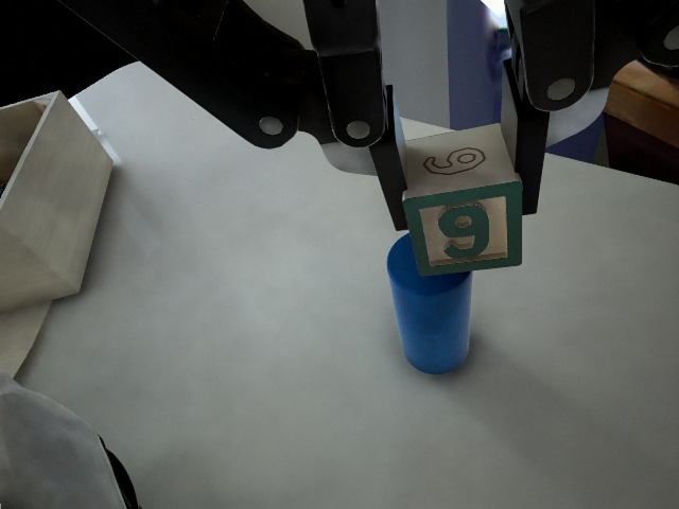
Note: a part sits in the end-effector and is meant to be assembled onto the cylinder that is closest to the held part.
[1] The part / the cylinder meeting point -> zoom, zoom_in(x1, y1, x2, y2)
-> zoom_in(320, 100, 560, 340)
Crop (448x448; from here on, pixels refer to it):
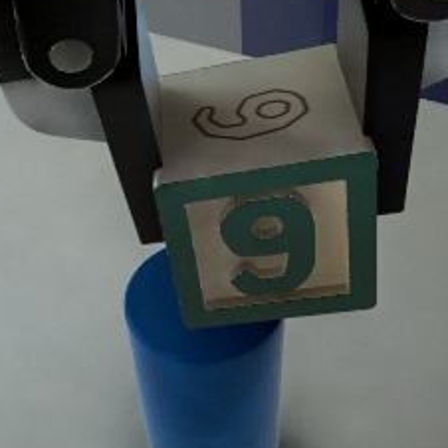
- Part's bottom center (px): (268, 257)
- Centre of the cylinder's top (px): (202, 294)
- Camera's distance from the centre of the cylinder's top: 14.8 cm
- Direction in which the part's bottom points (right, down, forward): [0.27, 0.71, 0.66]
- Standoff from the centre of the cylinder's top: 6.1 mm
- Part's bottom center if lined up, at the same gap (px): (201, 272)
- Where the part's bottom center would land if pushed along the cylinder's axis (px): (267, 279)
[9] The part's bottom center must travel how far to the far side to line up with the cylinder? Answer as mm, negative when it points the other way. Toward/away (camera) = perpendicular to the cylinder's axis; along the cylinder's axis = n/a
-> -3.2
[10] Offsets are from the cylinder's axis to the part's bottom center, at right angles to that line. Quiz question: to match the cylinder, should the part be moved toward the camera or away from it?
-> Toward it
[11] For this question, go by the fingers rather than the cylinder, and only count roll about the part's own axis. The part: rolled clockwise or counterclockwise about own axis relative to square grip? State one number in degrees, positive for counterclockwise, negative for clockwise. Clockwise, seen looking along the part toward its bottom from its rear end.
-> 0
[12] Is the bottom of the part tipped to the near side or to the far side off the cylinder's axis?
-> Near side
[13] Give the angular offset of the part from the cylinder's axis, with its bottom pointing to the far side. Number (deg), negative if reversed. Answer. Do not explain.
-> -6
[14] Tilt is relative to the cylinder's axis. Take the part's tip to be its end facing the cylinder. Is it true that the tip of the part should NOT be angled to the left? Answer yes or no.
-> no
